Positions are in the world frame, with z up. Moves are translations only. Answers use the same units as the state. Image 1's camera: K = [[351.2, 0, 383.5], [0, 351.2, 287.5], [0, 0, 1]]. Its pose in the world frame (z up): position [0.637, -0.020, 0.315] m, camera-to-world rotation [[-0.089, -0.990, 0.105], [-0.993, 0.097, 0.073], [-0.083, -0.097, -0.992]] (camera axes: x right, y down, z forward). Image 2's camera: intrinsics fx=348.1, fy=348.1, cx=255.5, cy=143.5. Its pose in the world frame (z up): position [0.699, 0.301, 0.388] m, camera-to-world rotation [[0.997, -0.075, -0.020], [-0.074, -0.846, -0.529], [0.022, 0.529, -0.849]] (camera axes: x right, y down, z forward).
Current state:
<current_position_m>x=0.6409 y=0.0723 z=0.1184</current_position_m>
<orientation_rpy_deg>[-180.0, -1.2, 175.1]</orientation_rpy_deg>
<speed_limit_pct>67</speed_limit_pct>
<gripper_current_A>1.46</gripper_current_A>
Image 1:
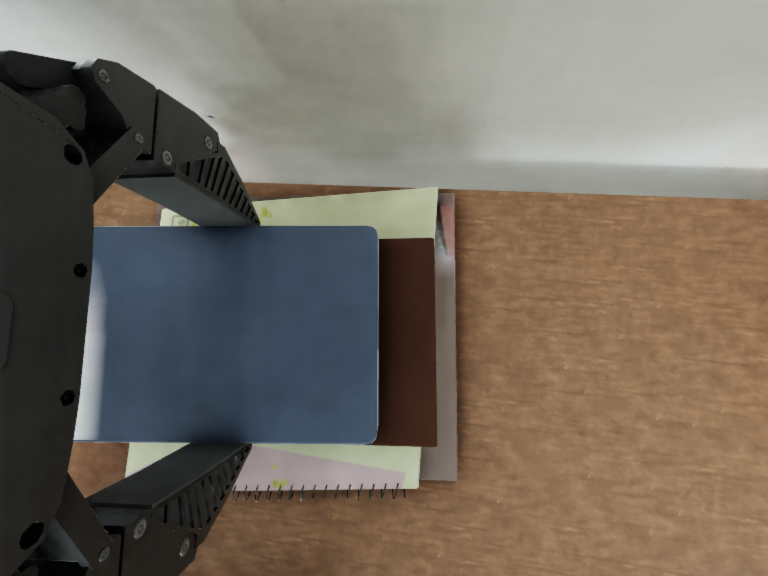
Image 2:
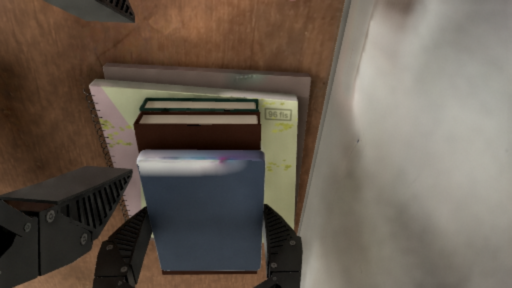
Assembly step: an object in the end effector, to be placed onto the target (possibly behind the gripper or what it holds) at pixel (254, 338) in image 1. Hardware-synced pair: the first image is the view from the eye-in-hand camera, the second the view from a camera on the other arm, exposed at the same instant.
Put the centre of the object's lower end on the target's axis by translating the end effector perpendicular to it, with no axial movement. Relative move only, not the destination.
x=-0.0051 y=-0.0064 z=0.0000

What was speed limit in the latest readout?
67%
